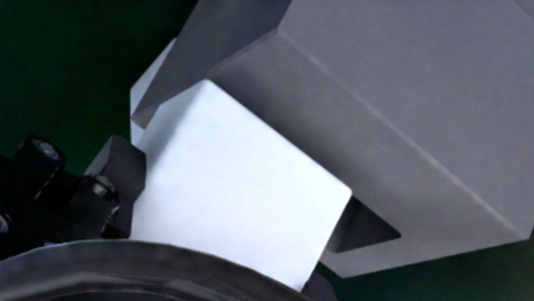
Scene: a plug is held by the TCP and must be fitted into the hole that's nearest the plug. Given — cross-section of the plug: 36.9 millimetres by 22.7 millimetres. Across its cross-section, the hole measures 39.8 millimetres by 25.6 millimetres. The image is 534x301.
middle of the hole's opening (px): (302, 195)
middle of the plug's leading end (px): (256, 145)
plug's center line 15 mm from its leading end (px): (221, 208)
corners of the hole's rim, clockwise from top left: (202, 155), (265, 125), (404, 236), (333, 254)
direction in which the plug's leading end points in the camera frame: [0.45, -0.83, 0.33]
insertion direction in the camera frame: [0.40, -0.82, 0.40]
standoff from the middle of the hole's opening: 4.5 mm
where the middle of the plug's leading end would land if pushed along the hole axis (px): (265, 128)
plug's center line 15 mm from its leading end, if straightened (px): (224, 207)
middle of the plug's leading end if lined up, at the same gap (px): (294, 212)
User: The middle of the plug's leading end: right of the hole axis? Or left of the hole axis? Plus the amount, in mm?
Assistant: 13.0 mm left
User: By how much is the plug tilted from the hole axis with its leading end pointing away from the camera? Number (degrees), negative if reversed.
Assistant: -5
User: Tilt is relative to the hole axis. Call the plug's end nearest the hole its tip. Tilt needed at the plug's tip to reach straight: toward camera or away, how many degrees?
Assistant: Away, 5°
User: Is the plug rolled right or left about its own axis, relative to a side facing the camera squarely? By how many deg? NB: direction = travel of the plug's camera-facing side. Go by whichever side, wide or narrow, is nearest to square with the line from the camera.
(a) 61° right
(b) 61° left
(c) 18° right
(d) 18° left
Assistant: c
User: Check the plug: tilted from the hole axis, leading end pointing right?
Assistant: yes
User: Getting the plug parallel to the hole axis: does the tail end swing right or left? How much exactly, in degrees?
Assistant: 2° right
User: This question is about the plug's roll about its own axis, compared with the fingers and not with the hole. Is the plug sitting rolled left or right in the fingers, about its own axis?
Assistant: right
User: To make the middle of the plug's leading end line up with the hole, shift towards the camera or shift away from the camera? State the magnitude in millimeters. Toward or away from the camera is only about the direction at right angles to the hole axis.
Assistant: 18.9 mm away
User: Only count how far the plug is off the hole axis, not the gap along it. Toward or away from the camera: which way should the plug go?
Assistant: Away from the camera
